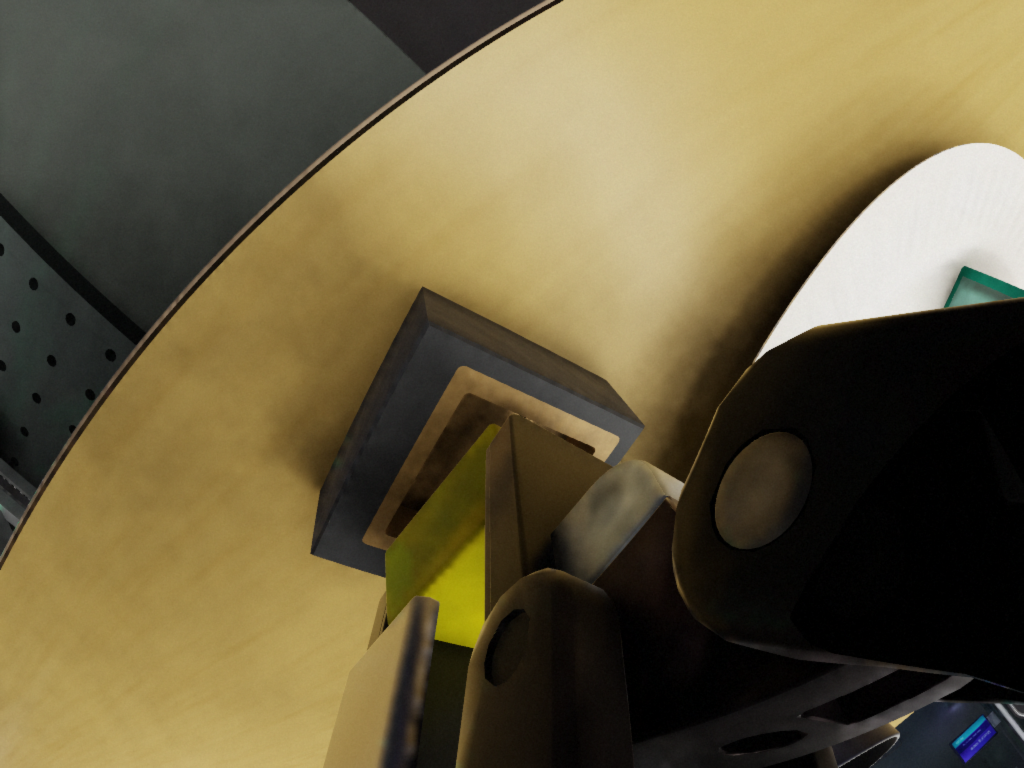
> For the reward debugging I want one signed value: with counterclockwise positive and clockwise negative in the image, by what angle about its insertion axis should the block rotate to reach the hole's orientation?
7.2°
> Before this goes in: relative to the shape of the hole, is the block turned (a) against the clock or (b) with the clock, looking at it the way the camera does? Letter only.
b
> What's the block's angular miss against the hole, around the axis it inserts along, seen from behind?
7.2 degrees clockwise
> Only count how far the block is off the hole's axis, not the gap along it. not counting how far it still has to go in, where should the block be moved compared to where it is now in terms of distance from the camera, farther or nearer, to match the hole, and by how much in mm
nearer, 2.0 mm
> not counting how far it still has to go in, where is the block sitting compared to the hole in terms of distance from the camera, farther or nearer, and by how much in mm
farther, 2.0 mm
